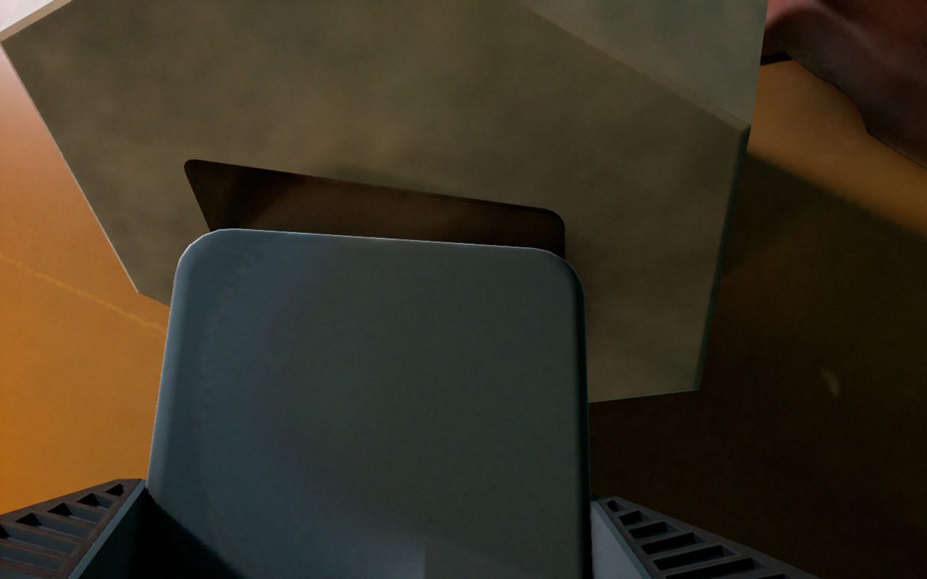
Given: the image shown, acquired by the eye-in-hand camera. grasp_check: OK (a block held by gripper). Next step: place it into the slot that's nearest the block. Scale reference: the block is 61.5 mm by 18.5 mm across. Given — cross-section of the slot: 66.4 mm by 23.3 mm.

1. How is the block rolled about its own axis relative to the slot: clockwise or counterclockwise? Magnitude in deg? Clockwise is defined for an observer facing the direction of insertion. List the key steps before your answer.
Across its leading end, its midline runs from [209, 245] to [554, 267]
Matched to the slot, that would run from [217, 262] to [557, 251]
So it's rolled about 13° clockwise
So: 13° clockwise
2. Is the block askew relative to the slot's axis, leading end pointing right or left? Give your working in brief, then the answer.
Leading end at [384, 257]
30 mm back along its center line: [374, 442]
If it were straight, that would be at [322, 418]
The difference has a component of 58.9 px right
At about 6.91 px/mm, that's 58.9 / 6.91 = 8.5 mm
Its back end leans asin(8.5 / 30) = 16° that way, so its leading end points left
So: Left
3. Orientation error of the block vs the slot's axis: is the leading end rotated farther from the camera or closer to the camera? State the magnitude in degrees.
9° closer
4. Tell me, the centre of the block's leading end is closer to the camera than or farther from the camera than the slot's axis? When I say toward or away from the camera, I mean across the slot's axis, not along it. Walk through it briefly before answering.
Leading end at [384, 257], slot at [374, 229]
Gap along the axis ≈ 10.5 mm
Pushed straight in, it lands at [403, 208]
Its miss has a component of 30.5 px closer to the camera
Scale that way ≈ 3.58 px/mm
Offset = 30.5 / 3.58 = 8.5 mm
So: Closer
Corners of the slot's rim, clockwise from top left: [178, 156], [565, 211], [565, 300], [215, 244]
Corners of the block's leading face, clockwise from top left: [202, 221], [565, 245], [544, 288], [215, 268]
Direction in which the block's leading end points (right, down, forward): [0.02, -0.92, 0.39]
